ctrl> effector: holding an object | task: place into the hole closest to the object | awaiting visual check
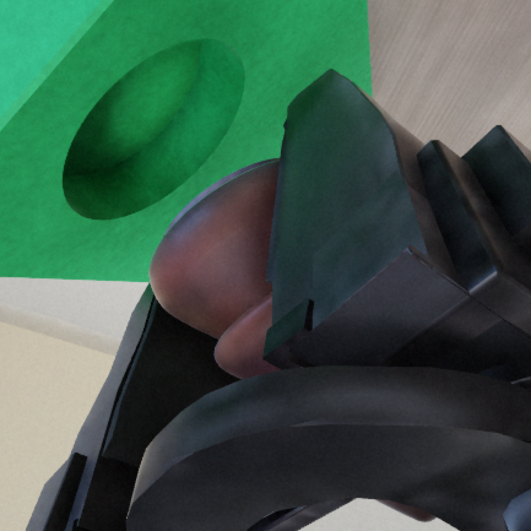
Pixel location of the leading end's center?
(234, 215)

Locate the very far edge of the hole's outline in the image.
(195, 172)

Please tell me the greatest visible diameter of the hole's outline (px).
228

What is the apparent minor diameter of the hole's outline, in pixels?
119

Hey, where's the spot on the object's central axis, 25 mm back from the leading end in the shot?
(321, 346)

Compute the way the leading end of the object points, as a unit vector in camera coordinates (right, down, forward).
[-0.53, -0.79, 0.30]

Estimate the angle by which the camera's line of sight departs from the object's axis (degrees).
67

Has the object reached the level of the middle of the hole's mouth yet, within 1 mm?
no

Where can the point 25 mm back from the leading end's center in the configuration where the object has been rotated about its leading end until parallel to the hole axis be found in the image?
(345, 328)

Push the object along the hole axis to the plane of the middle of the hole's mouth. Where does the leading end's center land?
(167, 146)

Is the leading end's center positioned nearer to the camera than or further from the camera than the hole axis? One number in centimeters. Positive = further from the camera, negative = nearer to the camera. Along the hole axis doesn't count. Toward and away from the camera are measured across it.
0.28

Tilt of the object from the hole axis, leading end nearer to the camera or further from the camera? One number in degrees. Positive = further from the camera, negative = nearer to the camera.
6

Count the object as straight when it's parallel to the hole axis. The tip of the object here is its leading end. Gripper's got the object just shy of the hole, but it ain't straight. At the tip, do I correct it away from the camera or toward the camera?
Toward

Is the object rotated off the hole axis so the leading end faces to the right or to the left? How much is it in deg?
10° right

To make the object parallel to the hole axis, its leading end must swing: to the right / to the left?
left
